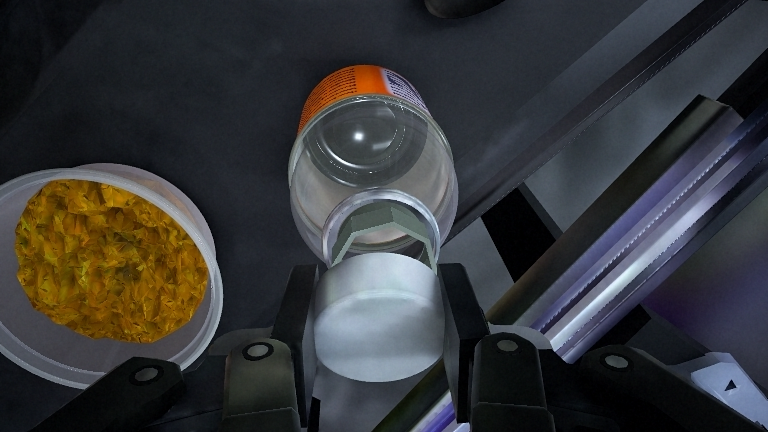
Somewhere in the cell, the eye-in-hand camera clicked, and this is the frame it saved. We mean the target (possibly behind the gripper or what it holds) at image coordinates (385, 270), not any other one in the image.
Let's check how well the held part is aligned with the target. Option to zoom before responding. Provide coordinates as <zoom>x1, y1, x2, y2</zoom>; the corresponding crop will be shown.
<zoom>290, 150, 500, 360</zoom>
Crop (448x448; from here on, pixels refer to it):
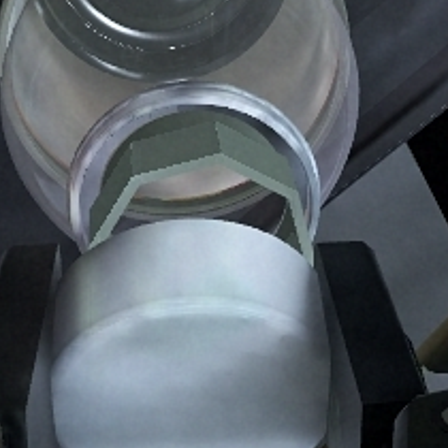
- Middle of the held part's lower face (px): (188, 321)
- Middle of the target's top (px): (204, 257)
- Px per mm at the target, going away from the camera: 6.9
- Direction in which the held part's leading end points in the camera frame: [-0.05, -0.63, 0.77]
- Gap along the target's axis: 8 mm
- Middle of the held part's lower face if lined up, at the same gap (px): (208, 288)
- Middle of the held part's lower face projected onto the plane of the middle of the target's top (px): (184, 288)
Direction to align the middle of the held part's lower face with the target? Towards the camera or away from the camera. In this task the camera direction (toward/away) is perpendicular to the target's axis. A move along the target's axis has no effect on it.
Towards
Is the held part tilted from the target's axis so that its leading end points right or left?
Right
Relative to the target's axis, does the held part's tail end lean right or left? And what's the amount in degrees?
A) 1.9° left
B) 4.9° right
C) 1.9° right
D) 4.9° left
A
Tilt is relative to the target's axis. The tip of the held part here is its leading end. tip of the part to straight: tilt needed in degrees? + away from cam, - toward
+14.8°
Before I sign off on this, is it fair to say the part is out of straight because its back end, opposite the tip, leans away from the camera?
Yes
